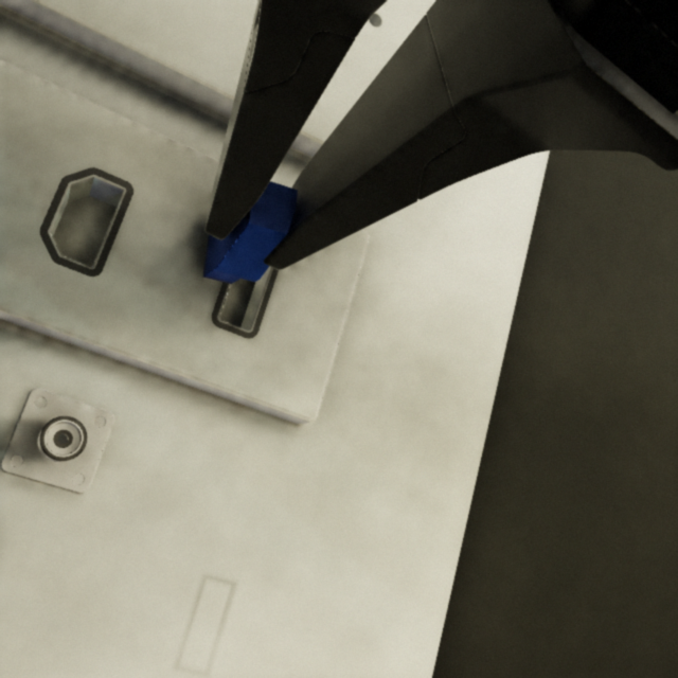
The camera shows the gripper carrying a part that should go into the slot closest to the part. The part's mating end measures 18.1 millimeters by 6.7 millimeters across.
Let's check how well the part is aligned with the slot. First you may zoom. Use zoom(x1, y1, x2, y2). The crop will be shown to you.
zoom(90, 130, 380, 420)
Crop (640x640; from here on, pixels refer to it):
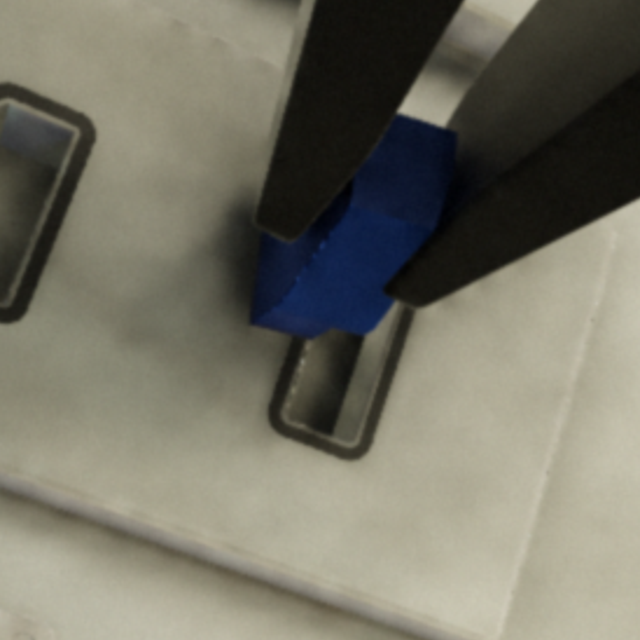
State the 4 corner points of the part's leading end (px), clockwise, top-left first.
[271, 152], [333, 170], [311, 340], [248, 324]
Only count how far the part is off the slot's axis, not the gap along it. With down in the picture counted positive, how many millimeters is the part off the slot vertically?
-8.6 mm
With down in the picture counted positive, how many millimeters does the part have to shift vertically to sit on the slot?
8.6 mm
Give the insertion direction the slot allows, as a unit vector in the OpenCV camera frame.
[-0.40, 0.16, 0.90]
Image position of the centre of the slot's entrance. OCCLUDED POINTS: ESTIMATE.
[348, 343]
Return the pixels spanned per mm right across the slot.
9.5
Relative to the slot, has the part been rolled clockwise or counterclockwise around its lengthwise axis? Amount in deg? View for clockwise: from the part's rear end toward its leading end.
counterclockwise, 11.2 degrees
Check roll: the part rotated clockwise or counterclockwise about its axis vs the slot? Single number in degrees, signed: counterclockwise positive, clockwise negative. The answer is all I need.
11.2
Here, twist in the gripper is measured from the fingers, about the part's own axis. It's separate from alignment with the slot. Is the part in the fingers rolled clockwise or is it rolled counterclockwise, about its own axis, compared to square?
counterclockwise
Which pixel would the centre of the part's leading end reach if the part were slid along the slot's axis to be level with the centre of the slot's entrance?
[284, 254]
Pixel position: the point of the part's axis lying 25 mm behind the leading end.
[402, 170]
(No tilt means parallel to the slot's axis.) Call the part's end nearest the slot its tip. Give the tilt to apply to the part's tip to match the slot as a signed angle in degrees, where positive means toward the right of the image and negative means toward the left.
+7.7°
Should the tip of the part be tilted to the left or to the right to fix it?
The tip should be tilted to the right.
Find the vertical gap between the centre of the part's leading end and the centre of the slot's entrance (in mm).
3.0 mm
